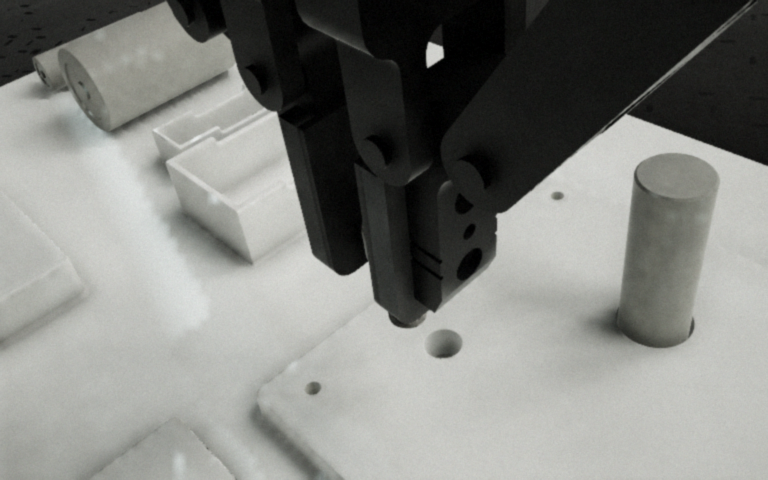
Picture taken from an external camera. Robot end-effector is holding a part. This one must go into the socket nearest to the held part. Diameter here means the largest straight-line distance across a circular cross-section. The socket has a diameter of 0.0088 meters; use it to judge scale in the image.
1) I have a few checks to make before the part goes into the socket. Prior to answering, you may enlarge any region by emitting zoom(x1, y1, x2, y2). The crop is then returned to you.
zoom(310, 280, 500, 470)
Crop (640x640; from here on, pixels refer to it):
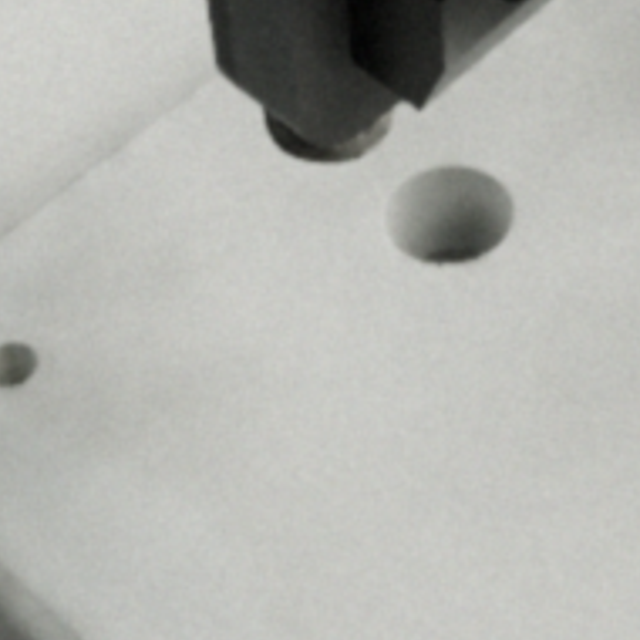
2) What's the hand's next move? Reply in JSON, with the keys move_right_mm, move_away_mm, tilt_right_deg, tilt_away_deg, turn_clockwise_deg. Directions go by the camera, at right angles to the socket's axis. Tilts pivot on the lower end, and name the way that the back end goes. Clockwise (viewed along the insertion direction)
{"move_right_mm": 7.0, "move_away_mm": 7.6, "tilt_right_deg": 0, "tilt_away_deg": 6, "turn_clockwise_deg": 0}
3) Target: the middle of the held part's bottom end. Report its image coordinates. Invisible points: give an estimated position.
(329, 117)
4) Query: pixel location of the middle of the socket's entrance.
(447, 213)
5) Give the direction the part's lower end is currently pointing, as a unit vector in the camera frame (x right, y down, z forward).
[0.11, 0.68, 0.72]
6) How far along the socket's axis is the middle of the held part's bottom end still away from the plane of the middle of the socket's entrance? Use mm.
19.0 mm
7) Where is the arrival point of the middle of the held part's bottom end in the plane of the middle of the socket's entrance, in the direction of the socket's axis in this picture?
(357, 309)
